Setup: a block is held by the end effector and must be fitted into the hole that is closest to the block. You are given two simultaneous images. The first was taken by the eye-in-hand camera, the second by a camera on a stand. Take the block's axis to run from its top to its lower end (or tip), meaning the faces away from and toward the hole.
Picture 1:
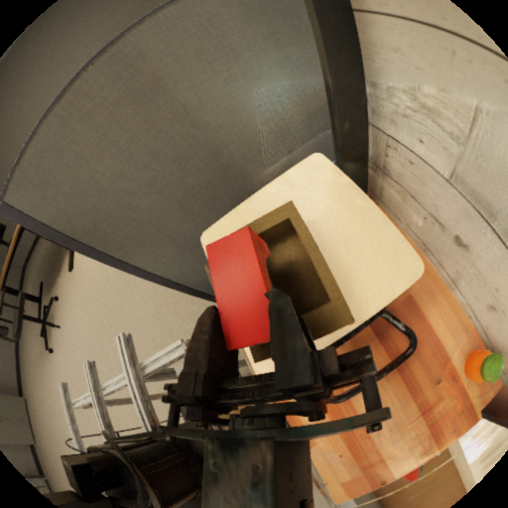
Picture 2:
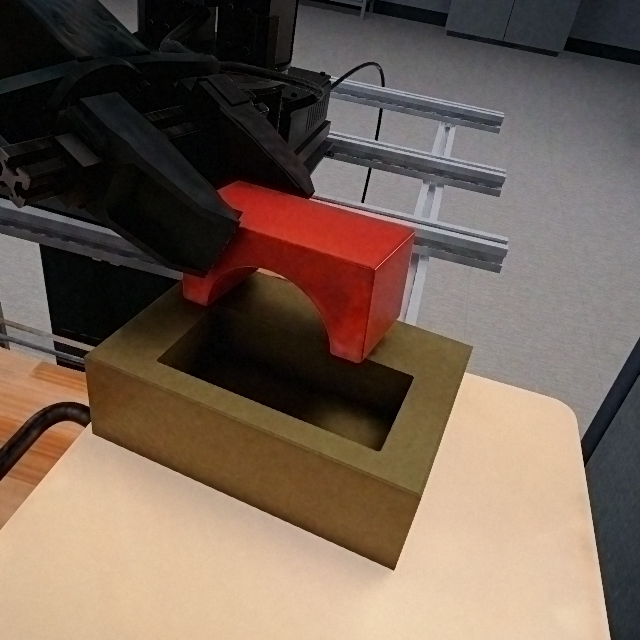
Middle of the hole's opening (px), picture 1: [286, 267]
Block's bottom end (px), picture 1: [259, 294]
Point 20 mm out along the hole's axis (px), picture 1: [276, 256]
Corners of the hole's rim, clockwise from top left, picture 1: [248, 239], [288, 217], [331, 301], [281, 324]
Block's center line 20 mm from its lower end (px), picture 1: [246, 289]
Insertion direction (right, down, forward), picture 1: [0.40, 0.35, 0.85]
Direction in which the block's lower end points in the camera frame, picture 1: [0.38, 0.28, 0.88]
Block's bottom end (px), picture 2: [291, 308]
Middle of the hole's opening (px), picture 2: [288, 368]
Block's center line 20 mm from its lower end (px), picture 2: [294, 249]
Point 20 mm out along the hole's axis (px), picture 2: [297, 310]
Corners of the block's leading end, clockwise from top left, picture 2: [182, 298], [236, 263], [400, 318], [360, 366]
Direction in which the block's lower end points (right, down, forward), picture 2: [-0.07, 0.83, 0.55]
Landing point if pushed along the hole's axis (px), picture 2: [289, 318]
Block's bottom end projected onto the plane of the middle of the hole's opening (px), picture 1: [261, 295]
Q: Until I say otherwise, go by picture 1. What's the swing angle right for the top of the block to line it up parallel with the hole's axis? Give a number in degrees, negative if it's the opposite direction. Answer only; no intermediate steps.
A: -1
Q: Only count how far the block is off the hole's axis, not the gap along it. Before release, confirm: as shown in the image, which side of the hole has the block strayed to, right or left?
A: Left
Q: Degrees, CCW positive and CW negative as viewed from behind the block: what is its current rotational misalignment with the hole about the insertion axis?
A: -6°
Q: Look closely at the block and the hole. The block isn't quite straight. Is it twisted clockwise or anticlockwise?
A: clockwise
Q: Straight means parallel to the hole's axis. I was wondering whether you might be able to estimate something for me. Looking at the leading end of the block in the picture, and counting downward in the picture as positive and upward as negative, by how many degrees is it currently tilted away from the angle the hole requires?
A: -4°
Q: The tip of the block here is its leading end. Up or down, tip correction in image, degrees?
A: Down 4°
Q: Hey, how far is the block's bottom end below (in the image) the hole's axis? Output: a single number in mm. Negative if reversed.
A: 16.7
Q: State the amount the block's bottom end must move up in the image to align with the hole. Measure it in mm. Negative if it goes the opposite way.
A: 16.7
